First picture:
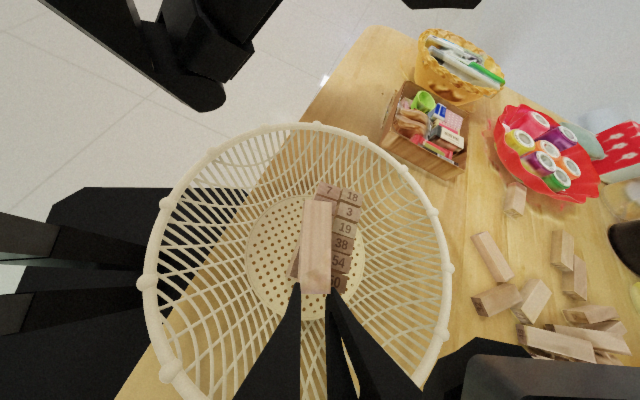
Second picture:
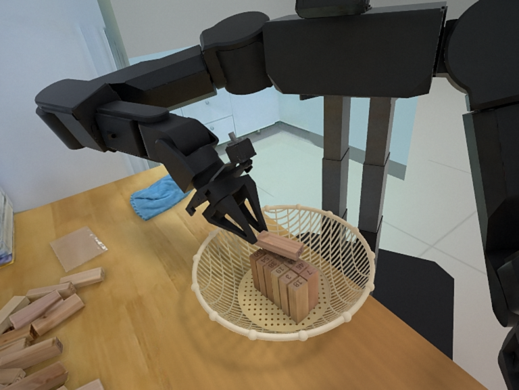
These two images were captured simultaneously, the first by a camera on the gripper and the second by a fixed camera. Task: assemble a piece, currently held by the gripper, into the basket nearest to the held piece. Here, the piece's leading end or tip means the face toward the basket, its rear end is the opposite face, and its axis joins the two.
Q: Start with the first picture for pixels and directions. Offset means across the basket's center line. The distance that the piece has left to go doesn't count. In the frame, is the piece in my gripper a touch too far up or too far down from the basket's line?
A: down

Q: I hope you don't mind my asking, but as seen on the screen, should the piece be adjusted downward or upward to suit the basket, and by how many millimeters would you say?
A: Upward, 7 mm

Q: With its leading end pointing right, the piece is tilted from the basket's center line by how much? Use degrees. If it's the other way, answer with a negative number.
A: 0

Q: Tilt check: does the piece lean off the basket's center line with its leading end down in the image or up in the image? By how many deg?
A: Up, 1 degree
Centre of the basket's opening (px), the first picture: [323, 238]
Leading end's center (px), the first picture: [313, 245]
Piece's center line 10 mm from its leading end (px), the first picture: [316, 244]
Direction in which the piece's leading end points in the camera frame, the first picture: [-0.22, 0.35, 0.91]
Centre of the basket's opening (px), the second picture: [280, 255]
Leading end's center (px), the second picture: [279, 248]
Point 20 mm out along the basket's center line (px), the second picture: [279, 244]
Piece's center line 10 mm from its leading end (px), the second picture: [278, 243]
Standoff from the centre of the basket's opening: 3 mm
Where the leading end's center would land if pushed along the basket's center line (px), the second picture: [279, 249]
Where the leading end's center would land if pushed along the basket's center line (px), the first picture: [312, 246]
